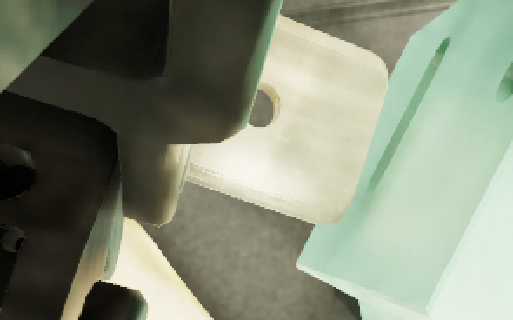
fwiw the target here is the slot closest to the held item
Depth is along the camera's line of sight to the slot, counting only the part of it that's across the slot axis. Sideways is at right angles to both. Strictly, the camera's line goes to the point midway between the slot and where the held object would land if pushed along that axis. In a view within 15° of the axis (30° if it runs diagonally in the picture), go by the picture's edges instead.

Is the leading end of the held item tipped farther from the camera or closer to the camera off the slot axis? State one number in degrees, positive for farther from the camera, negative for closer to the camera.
+7.2
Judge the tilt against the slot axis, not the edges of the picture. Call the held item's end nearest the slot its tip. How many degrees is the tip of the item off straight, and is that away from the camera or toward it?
7.2°, away from the camera
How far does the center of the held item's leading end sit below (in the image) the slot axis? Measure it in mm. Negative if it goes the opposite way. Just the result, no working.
+7.0
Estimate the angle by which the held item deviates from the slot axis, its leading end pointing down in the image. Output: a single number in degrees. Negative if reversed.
-8.4
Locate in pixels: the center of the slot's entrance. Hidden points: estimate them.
(407, 117)
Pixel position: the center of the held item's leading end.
(365, 147)
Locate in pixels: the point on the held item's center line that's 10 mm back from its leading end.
(305, 125)
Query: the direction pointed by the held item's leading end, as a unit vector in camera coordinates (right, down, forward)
[0.91, 0.26, 0.32]
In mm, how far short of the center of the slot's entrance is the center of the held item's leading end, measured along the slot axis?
3.9 mm
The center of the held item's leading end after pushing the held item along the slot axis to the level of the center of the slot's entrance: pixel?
(386, 159)
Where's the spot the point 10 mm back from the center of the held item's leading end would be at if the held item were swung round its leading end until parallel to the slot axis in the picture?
(308, 114)
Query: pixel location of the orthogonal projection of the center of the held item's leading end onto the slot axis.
(386, 105)
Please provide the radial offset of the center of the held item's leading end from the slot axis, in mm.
7.4
